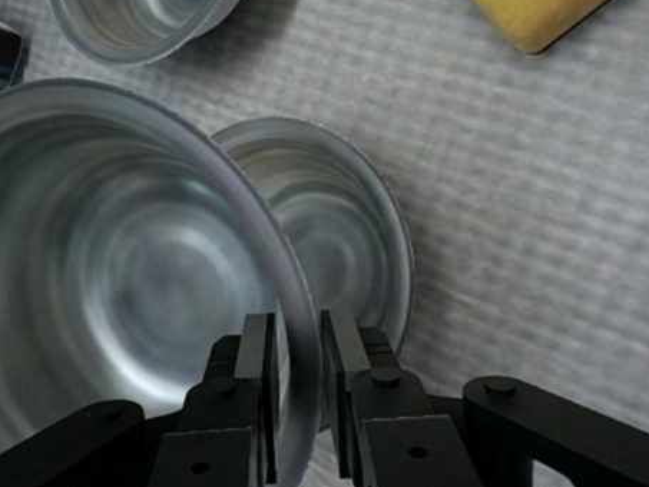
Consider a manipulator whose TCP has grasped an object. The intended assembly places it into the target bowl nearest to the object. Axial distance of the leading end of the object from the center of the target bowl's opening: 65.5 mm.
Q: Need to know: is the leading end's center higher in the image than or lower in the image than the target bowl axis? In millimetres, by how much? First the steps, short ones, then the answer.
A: Leading end at (179, 293), target bowl at (263, 276)
Gap along the axis ≈ 65.5 mm
Pushed straight in, it lands at (287, 282)
Its miss has a component of 7.8 px toward the bottom of the picture
Scale that way ≈ 2.43 px/mm
Offset = 7.8 / 2.43 = 3.2 mm
So: Lower, 3.2 mm
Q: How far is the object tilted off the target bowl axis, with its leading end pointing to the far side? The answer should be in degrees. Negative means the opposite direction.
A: 6
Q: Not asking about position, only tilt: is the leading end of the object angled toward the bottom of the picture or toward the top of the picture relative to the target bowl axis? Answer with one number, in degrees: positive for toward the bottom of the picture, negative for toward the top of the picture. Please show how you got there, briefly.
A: Leading end at (179, 293)
30 mm back along its center line: (120, 323)
If it were straight, that would be at (108, 301)
The difference has a component of 23.2 px toward the bottom of the picture
At about 3.57 px/mm, that's 23.2 / 3.57 = 6.5 mm
Its back end leans asin(6.5 / 30) = 13° that way, so its leading end points toward the top of the picture
So: -13
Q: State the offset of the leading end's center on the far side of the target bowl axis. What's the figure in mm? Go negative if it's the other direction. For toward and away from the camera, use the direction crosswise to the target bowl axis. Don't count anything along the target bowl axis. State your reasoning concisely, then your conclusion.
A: Leading end at (179, 293), target bowl at (263, 276)
Gap along the axis ≈ 65.5 mm
Pushed straight in, it lands at (287, 282)
Its miss has a component of 23.2 px to the near side
Scale that way ≈ 2.04 px/mm
Offset = 23.2 / 2.04 = 11.4 mm
So: -11.4
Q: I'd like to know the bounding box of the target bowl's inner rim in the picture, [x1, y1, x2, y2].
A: [155, 134, 396, 420]
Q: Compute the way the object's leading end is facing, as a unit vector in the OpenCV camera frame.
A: [0.37, -0.20, 0.91]
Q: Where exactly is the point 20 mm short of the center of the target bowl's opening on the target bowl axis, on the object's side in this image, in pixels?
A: (234, 279)
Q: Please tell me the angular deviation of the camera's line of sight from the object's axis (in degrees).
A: 37°
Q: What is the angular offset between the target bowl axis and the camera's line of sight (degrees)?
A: 34°
